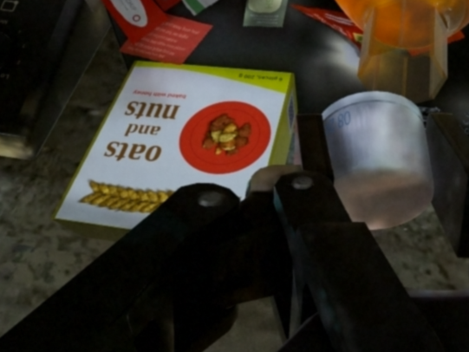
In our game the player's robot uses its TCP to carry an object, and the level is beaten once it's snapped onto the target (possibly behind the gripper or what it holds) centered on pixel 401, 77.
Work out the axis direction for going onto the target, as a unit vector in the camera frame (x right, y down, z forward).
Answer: [0.14, -0.69, 0.71]
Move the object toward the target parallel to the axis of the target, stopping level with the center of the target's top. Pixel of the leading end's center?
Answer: (372, 96)
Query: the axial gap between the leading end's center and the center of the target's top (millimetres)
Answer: 12.0
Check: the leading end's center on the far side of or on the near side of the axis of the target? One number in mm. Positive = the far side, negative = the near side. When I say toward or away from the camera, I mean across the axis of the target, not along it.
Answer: 9.4
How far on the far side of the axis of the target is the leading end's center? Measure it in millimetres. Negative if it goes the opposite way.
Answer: 9.4
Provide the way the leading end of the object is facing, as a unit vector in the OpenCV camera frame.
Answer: [-0.03, -0.68, 0.74]
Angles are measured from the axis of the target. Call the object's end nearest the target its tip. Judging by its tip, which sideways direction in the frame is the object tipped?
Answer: Left
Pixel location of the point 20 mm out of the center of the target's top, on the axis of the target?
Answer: (398, 131)
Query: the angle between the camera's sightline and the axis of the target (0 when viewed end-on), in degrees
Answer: 46
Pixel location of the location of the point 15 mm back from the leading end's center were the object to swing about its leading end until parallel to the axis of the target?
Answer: (365, 171)
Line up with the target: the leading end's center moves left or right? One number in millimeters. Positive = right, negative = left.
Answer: 8.0
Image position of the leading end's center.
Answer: (369, 128)
